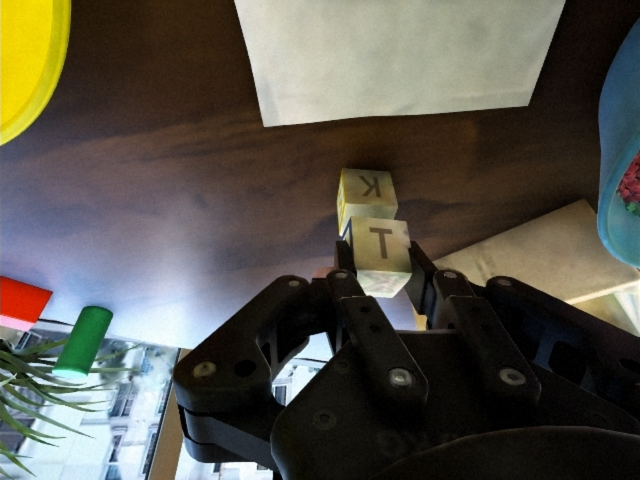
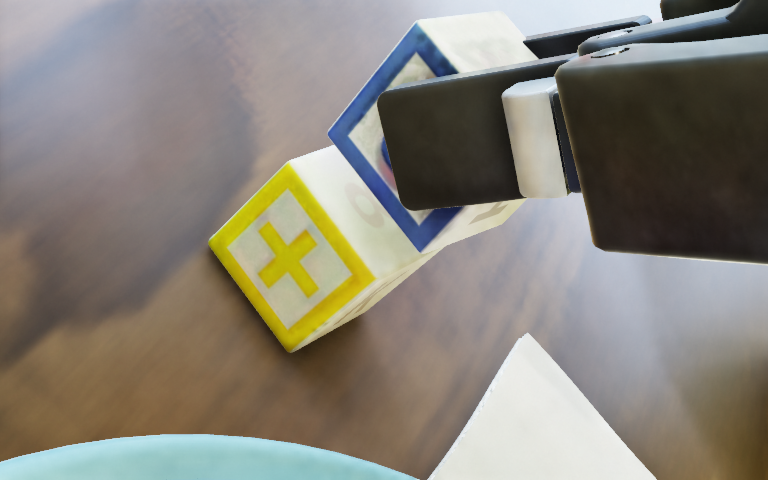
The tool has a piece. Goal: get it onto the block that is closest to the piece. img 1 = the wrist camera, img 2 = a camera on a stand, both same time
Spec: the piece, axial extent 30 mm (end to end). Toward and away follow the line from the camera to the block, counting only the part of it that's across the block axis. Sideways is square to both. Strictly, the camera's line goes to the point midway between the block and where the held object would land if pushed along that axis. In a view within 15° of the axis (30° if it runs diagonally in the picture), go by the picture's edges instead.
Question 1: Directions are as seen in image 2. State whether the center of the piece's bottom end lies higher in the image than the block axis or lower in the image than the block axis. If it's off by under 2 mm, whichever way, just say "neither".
lower

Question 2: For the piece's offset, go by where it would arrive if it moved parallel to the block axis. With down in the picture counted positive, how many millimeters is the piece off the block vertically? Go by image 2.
2.5 mm

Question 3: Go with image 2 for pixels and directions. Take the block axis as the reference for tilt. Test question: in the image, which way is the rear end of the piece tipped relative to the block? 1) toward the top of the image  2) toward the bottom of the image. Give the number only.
1

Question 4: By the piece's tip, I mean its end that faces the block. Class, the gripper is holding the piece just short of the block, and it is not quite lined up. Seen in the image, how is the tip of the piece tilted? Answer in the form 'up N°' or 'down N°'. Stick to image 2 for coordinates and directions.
down 5.5°

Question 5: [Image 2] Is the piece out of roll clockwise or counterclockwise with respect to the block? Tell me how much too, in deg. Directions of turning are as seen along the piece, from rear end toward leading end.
clockwise, 6.4°

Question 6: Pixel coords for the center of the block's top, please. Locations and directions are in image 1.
[367, 222]

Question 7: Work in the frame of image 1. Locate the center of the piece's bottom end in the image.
[370, 233]

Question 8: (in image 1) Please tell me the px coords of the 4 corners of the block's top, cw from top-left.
[345, 203], [399, 205], [386, 239], [338, 237]

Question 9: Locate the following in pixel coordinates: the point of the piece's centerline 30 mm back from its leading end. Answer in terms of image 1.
[375, 284]

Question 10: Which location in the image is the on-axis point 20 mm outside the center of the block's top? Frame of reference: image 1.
[371, 250]

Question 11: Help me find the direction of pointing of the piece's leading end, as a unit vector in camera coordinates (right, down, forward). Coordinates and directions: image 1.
[-0.01, -0.84, 0.54]

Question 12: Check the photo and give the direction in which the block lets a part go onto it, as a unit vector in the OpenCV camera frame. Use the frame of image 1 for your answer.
[-0.01, -0.78, 0.62]

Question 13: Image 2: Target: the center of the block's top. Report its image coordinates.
[374, 201]

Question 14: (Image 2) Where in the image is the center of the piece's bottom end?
[415, 181]

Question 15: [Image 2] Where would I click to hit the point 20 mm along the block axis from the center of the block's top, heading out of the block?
[439, 142]

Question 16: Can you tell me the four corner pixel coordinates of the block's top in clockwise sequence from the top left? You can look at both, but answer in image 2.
[288, 159], [367, 128], [453, 240], [380, 282]

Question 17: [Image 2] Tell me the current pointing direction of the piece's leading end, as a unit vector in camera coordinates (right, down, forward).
[-0.56, 0.61, 0.56]

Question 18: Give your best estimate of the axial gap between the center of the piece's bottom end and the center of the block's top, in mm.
10.4 mm

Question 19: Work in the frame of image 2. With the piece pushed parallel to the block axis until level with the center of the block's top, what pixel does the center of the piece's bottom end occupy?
[382, 211]

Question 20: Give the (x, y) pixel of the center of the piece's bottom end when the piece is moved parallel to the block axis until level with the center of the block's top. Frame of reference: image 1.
[368, 219]
